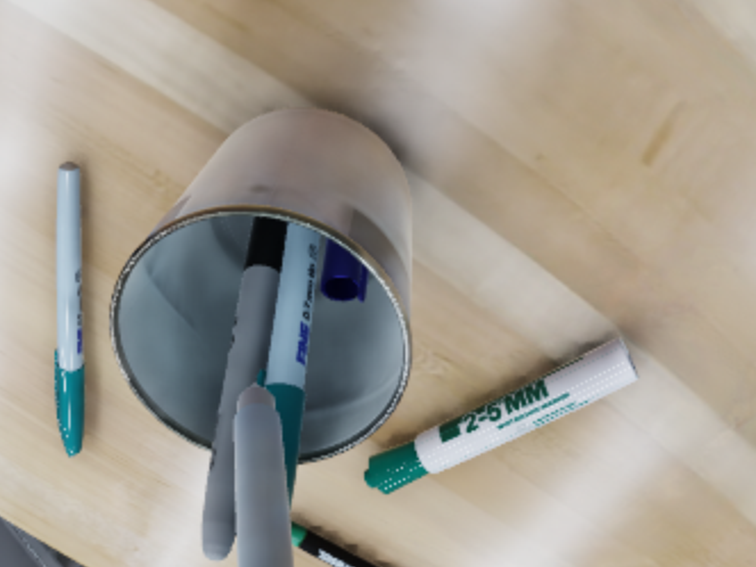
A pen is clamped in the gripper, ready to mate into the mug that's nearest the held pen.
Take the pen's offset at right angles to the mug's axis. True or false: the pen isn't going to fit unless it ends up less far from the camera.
True
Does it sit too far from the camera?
Yes.
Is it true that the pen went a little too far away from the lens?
Yes
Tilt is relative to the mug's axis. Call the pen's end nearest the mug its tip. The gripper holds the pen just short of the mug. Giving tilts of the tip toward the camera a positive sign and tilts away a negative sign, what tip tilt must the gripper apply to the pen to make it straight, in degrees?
+5°
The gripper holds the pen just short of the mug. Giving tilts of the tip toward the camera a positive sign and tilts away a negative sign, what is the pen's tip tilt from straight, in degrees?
-5°
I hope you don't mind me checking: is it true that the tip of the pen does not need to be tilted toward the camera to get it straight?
No
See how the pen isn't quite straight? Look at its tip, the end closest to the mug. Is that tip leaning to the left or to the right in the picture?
Left
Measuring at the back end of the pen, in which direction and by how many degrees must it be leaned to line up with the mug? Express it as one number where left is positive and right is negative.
+12°
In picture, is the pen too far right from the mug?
Yes
